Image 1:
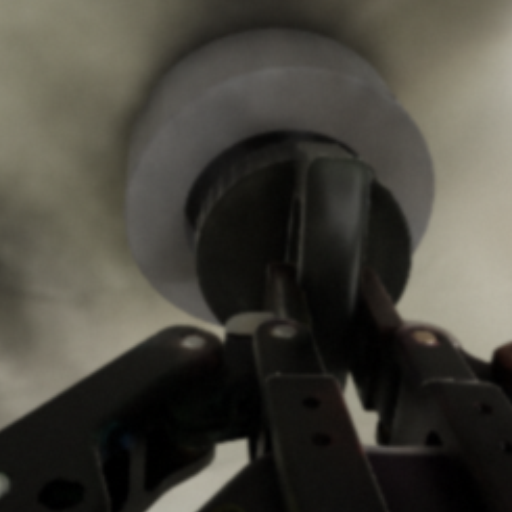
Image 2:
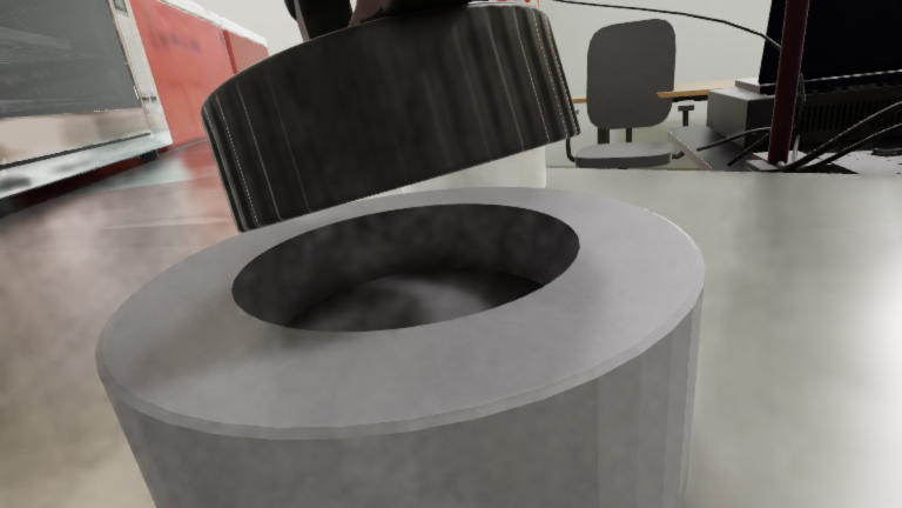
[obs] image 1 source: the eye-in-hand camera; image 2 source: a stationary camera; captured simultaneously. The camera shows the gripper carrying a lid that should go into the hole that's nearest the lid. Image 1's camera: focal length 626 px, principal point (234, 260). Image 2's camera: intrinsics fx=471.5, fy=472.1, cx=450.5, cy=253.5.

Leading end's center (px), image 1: (296, 239)
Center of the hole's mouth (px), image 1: (281, 219)
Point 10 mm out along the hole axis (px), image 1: (286, 235)
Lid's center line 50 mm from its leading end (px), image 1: (317, 308)
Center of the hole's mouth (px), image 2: (408, 248)
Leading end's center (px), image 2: (412, 185)
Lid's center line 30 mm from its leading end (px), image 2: (368, 36)
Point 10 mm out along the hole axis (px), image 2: (401, 202)
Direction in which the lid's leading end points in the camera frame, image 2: [0.27, 0.95, 0.16]
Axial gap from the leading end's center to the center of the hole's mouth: 13 mm
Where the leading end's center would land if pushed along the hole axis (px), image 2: (420, 244)
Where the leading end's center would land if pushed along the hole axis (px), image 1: (290, 218)

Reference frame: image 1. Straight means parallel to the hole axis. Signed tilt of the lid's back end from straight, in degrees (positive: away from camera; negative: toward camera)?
-14°

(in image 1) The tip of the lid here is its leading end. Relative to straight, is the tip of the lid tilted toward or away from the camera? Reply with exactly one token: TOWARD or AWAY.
AWAY
